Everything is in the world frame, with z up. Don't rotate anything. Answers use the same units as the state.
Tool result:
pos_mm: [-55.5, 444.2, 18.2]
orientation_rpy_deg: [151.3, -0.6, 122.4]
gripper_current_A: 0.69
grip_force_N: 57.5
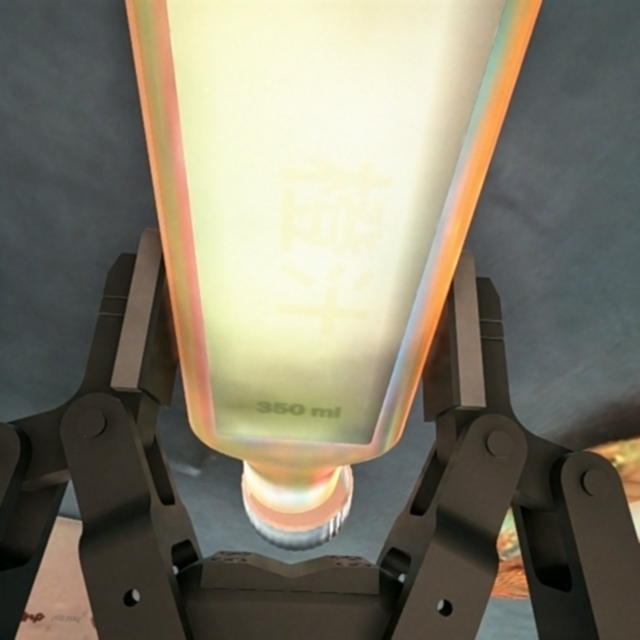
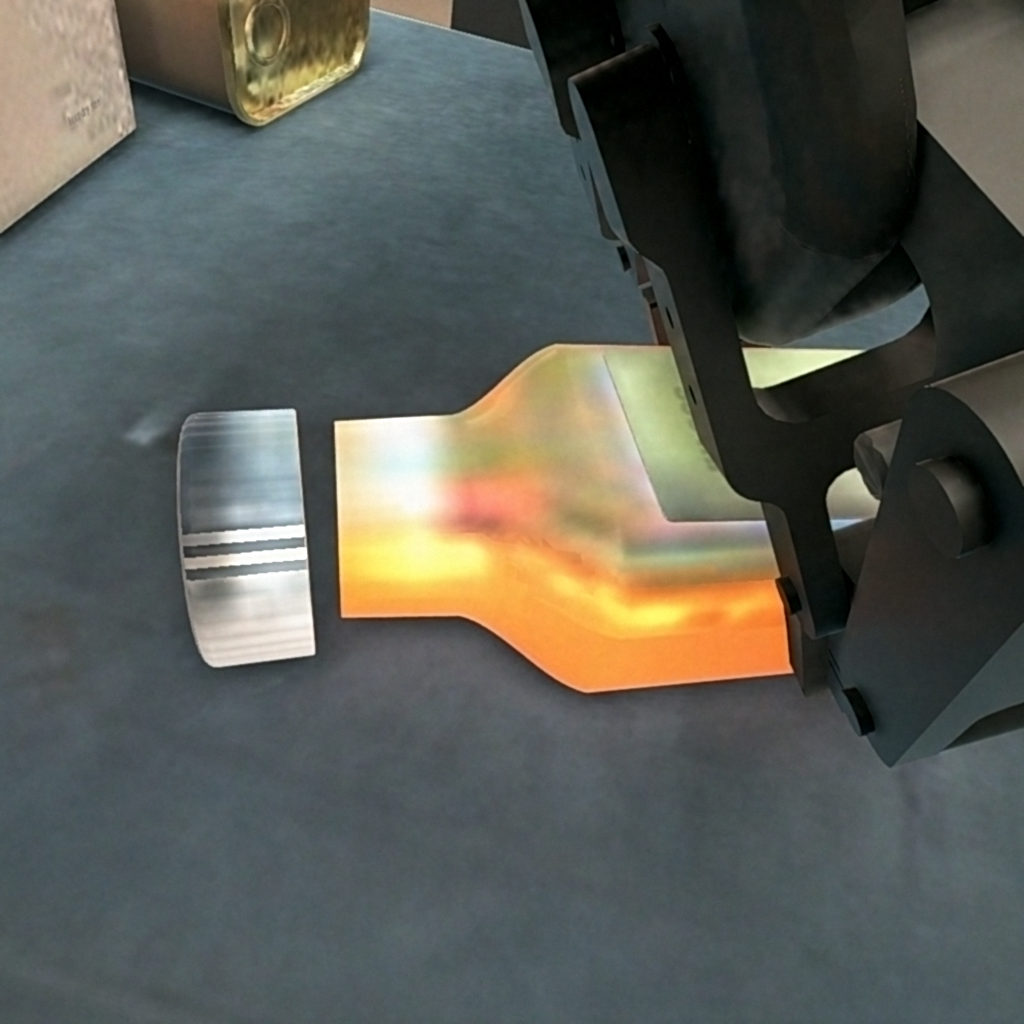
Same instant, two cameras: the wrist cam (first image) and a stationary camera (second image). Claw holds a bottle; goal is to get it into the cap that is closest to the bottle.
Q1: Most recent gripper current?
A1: 0.69 A
